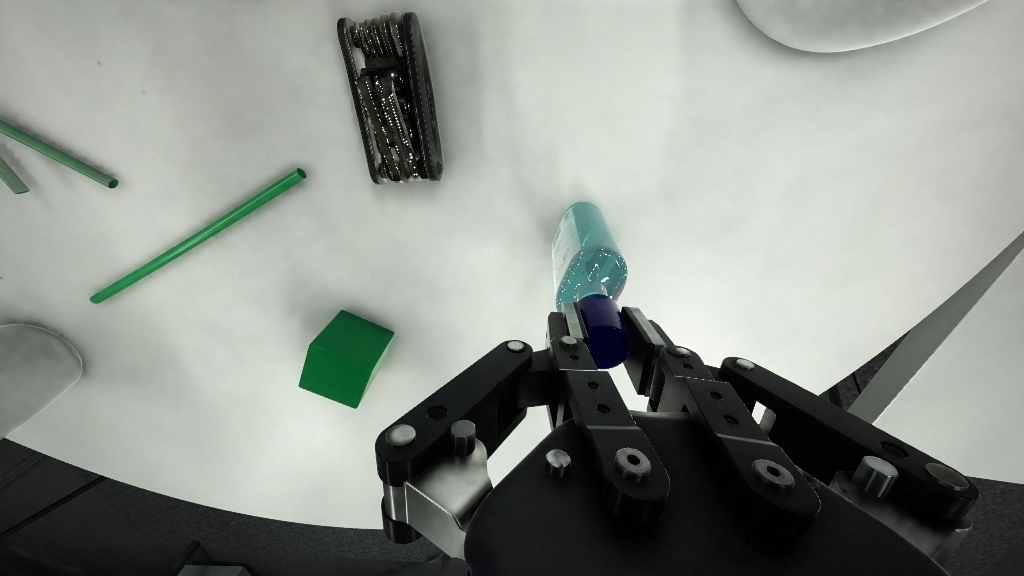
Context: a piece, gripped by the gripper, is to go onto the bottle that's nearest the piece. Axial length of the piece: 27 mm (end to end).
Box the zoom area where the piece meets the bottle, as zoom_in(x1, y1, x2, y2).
zoom_in(530, 240, 640, 350)
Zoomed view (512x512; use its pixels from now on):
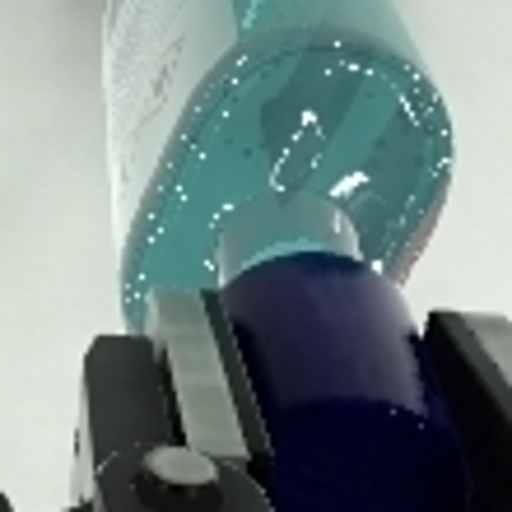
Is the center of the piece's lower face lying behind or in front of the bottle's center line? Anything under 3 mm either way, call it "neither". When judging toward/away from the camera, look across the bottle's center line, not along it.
neither
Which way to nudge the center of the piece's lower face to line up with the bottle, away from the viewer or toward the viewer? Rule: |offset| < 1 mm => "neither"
Toward
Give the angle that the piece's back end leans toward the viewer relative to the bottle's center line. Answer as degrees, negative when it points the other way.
0
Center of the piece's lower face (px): (305, 342)
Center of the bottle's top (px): (284, 253)
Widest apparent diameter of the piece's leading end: 220 px
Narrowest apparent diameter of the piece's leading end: 179 px
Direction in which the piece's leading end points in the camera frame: [0.08, -0.49, 0.87]
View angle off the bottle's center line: 31°
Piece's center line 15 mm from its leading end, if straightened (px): (325, 428)
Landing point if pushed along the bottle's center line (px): (287, 268)
